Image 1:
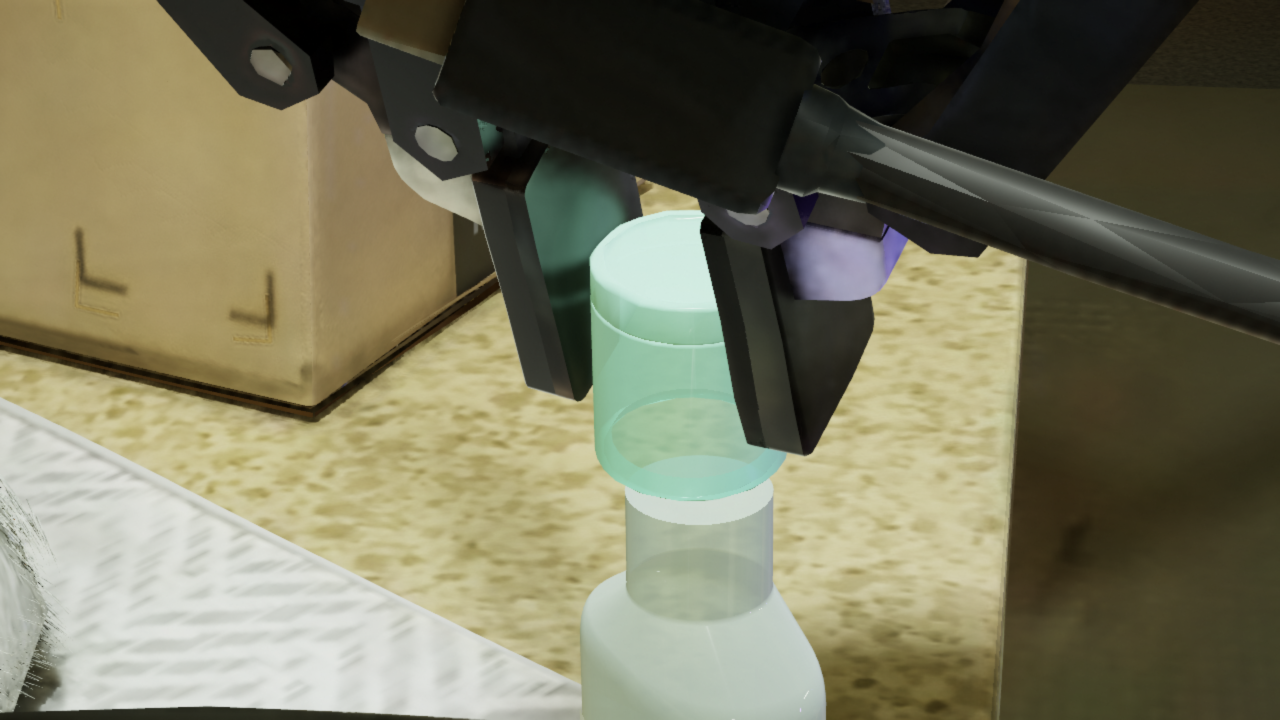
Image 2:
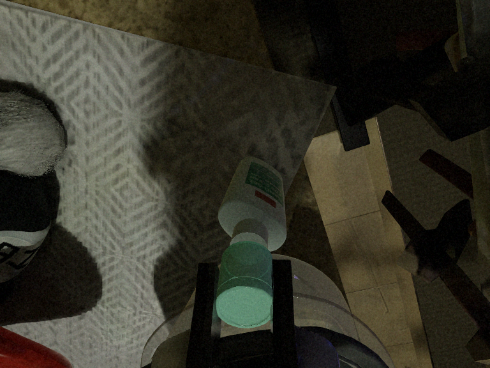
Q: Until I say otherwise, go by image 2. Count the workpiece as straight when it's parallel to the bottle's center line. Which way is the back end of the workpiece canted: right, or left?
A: It's canted right.
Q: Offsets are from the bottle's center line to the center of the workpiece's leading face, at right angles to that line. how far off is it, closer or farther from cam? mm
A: farther, 2 mm
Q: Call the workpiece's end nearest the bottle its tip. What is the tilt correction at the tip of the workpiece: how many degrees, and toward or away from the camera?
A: 6° away from the camera
